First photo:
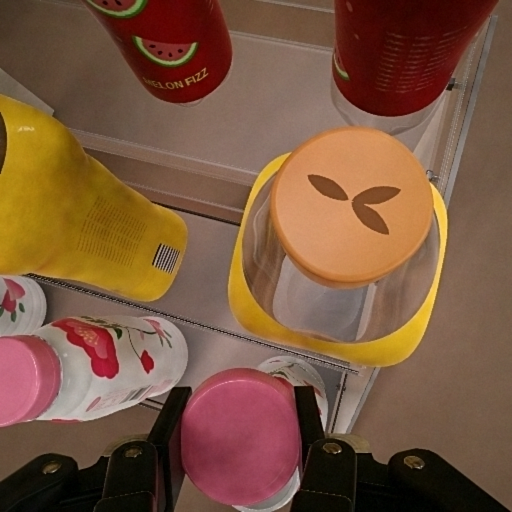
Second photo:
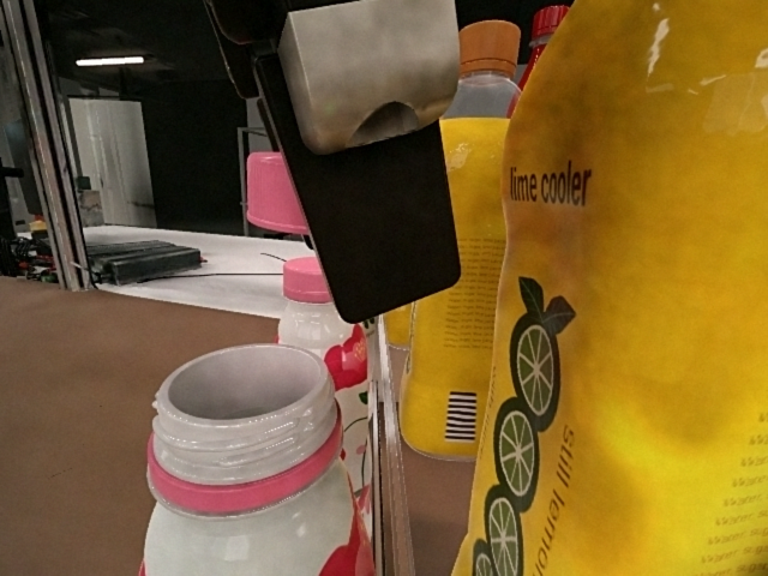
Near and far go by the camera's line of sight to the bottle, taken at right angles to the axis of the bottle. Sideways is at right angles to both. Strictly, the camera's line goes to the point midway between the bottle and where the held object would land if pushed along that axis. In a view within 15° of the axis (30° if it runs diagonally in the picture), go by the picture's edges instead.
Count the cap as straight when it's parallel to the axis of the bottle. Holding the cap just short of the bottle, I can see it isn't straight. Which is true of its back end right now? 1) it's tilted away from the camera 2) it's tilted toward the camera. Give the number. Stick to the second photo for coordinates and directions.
2

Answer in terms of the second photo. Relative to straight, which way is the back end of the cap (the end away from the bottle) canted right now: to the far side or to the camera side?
Camera side

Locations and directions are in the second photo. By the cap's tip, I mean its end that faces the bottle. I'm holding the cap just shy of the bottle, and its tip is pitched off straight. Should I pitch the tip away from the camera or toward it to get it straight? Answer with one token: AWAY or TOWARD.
TOWARD

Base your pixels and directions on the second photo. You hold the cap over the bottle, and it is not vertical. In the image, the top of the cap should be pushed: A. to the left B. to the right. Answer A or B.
B

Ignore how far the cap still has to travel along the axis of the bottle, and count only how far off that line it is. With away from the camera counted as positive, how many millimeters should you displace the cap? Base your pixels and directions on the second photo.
-1.9 mm

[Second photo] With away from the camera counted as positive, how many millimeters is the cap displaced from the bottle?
1.9 mm

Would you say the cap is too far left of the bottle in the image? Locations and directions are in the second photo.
No
